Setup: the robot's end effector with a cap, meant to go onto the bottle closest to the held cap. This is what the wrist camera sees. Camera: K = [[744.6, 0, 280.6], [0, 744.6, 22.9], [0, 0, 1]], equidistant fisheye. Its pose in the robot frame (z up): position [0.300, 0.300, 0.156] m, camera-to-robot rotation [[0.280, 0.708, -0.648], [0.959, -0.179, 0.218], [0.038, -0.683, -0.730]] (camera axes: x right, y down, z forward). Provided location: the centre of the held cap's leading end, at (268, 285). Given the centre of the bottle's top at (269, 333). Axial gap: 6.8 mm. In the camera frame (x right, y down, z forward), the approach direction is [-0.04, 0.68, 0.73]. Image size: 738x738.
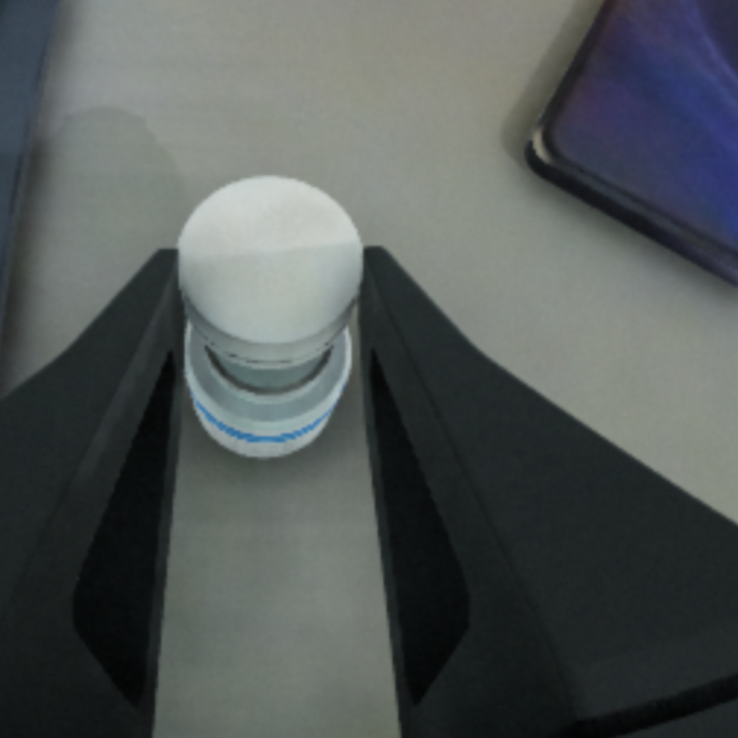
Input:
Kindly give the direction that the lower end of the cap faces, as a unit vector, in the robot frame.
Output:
[-0.03, 0.01, -1.00]
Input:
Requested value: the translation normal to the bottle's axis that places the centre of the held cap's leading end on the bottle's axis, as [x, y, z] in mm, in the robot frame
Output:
[5.5, -1.3, 0.0]
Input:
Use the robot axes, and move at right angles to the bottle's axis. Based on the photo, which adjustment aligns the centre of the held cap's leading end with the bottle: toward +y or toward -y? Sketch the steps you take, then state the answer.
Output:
Move to the right ≈ 0.6 mm, along [0.33, 0.94, 0.00]
Move further from the camera ≈ -5.7 mm, along [-0.94, 0.33, 0.00]
y: 0.6 × 0.94 + -5.7 × 0.33 = -1.3 mm
Answer: -y
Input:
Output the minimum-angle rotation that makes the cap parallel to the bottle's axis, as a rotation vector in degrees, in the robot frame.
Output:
[-1, -2, 0]
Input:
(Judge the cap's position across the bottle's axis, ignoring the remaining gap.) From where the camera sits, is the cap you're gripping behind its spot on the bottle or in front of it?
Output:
Behind
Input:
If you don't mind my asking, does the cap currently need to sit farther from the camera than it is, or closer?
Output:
closer
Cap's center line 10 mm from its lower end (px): (270, 260)
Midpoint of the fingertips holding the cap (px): (271, 280)
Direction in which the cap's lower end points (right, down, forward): [-0.04, 0.66, 0.75]
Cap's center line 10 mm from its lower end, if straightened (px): (270, 258)
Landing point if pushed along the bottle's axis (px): (267, 301)
